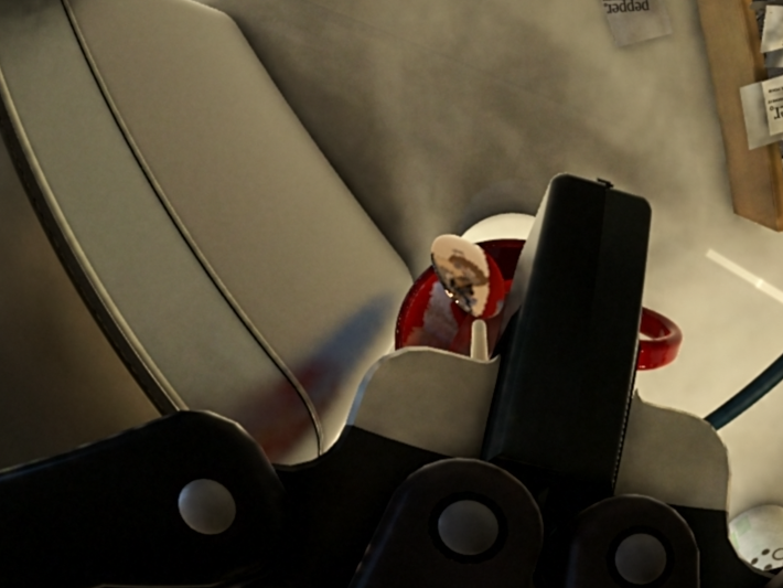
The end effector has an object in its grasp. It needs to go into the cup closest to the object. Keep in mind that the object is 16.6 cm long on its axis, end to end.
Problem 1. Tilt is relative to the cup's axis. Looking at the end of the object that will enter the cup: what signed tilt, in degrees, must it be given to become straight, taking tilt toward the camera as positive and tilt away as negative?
9°
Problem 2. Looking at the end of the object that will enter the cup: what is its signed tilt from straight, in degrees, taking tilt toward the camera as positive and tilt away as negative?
-9°
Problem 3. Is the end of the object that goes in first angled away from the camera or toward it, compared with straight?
away
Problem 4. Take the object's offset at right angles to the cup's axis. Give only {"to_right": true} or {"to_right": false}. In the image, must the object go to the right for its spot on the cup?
{"to_right": true}
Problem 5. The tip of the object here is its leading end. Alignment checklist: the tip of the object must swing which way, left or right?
right
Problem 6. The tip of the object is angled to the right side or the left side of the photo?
It is angled to the left side.
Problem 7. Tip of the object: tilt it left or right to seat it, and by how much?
Right by 3°
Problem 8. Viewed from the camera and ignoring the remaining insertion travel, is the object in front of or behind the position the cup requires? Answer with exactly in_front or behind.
in_front
